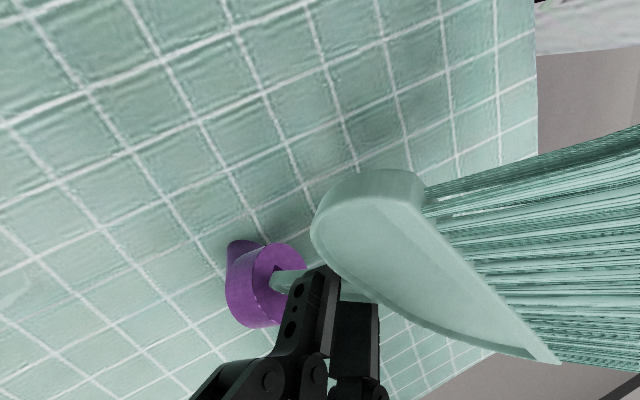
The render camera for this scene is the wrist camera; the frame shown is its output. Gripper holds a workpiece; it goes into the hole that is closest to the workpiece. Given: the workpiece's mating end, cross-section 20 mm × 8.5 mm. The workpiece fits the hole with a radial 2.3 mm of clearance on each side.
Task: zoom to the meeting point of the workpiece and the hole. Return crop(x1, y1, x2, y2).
crop(230, 240, 330, 340)
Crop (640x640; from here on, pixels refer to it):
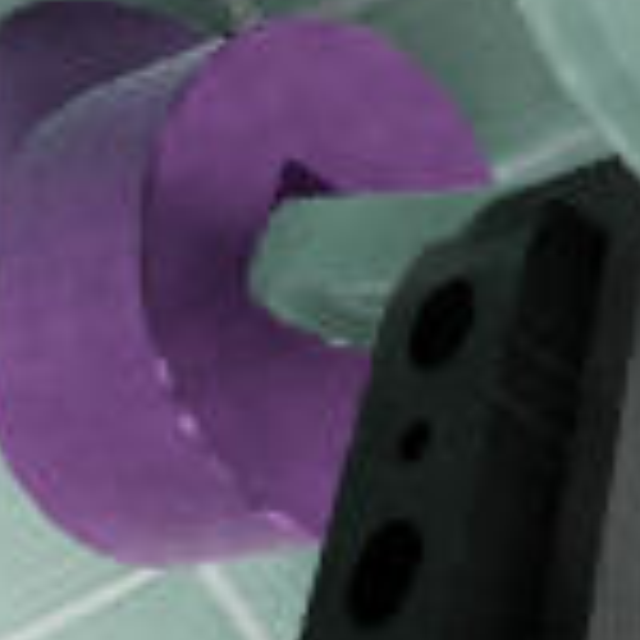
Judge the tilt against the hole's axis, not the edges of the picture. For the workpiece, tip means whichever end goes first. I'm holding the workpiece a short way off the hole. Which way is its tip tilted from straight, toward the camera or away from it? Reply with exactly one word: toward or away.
away
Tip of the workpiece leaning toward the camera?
No
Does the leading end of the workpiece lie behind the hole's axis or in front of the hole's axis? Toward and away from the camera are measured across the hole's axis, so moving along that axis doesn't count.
in front
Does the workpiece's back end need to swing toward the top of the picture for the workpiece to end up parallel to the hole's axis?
yes
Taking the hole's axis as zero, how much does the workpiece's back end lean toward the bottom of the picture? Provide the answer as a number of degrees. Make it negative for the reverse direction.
8
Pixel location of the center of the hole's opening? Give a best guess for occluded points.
(349, 262)
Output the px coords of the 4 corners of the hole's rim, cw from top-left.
(288, 152), (438, 262), (411, 371), (251, 263)
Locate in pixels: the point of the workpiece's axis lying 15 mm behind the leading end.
(373, 279)
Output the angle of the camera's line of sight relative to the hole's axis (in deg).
45 degrees
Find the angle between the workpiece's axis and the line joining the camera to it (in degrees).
31 degrees
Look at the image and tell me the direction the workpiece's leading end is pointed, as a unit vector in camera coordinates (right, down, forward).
[-0.64, 0.23, 0.73]
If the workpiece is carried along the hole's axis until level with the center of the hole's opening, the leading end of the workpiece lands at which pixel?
(284, 282)
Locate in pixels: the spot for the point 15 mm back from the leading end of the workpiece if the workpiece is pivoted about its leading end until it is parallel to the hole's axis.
(395, 251)
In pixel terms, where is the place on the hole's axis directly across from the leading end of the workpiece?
(357, 260)
